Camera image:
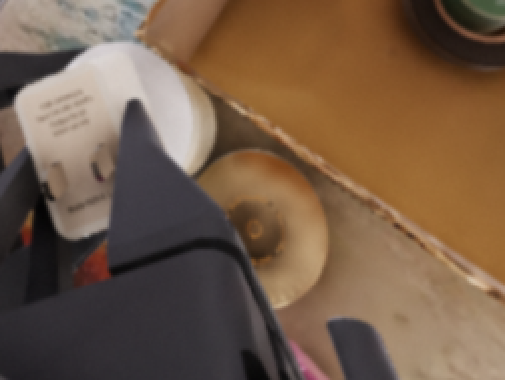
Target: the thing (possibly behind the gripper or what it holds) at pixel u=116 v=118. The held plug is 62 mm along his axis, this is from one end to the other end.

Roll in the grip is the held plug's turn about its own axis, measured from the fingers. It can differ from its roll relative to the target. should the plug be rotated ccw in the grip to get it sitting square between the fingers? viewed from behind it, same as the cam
no

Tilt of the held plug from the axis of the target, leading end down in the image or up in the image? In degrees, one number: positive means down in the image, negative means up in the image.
-10

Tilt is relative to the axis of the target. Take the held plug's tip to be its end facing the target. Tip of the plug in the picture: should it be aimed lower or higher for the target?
lower

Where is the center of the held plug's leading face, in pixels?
(113, 118)

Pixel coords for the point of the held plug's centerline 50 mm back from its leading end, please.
(77, 151)

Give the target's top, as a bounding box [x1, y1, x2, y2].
[44, 42, 191, 202]

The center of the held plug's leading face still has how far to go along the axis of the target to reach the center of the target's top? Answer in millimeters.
Hard to tell from nearly end-on: probably 0 to 11 mm. A side view would help.

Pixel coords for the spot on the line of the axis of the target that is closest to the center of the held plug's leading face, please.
(113, 118)

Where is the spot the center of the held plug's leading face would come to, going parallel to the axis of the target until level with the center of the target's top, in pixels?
(116, 119)
